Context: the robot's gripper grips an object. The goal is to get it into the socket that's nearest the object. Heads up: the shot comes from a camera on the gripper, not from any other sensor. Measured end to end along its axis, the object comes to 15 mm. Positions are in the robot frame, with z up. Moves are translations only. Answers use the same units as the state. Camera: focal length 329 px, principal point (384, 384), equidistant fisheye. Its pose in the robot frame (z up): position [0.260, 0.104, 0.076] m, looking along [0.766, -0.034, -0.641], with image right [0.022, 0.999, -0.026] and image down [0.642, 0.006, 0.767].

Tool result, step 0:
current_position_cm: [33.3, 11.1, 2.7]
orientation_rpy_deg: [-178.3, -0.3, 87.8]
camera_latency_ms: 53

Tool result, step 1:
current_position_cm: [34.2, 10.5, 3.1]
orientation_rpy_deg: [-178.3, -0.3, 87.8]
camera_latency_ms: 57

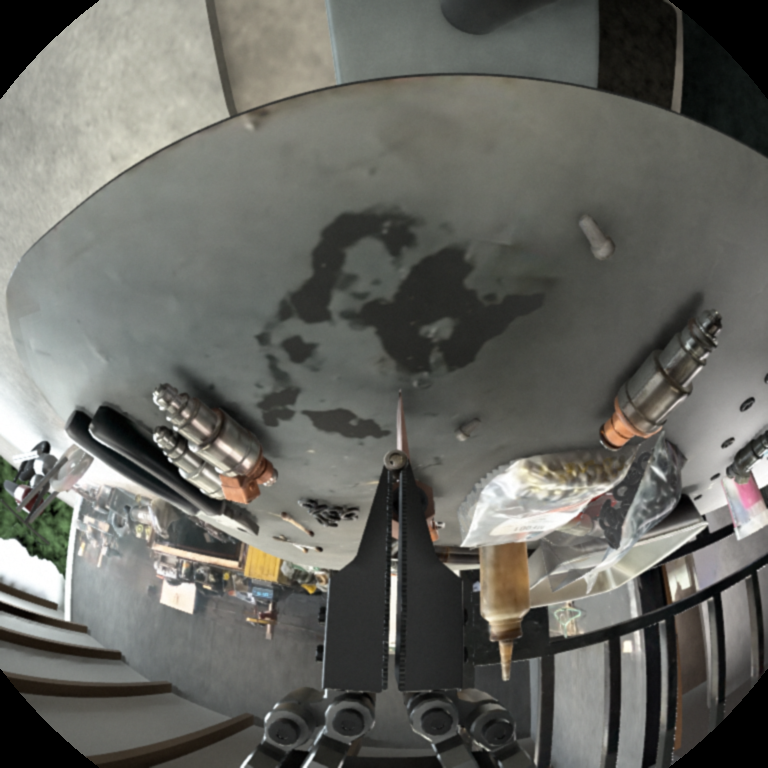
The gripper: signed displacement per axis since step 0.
[0.9, -0.6, 0.4]
